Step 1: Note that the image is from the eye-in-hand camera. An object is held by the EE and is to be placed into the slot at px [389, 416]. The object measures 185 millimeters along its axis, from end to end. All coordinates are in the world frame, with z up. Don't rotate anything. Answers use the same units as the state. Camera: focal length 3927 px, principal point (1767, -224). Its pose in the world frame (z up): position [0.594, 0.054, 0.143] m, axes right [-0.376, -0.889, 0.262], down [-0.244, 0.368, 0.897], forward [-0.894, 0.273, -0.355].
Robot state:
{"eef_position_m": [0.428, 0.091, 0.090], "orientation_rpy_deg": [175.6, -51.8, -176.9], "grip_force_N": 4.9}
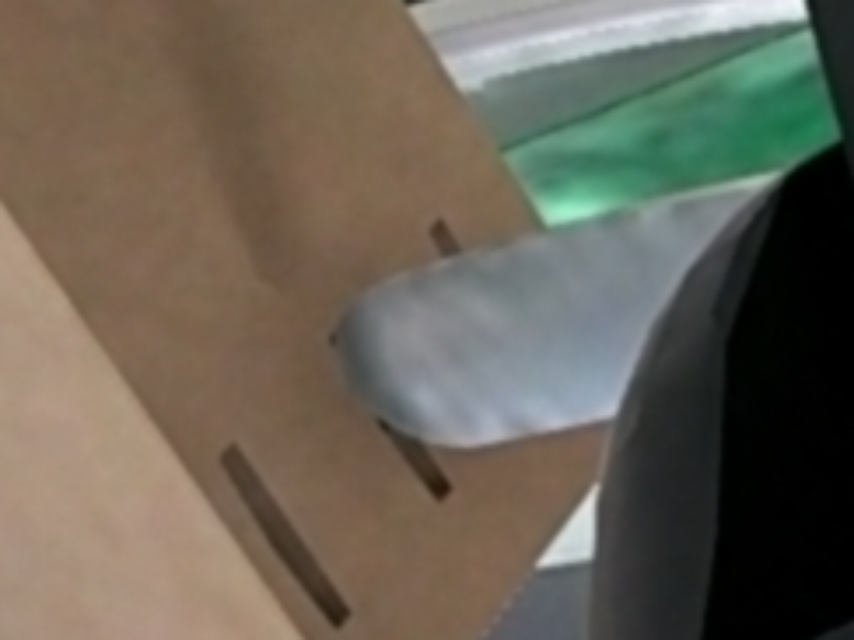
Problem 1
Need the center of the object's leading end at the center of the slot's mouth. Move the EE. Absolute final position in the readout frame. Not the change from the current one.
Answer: [0.418, 0.097, 0.089]
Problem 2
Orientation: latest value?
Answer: [175.6, -51.8, -176.9]
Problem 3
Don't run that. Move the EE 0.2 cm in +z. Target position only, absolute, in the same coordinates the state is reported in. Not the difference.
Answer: [0.428, 0.091, 0.092]
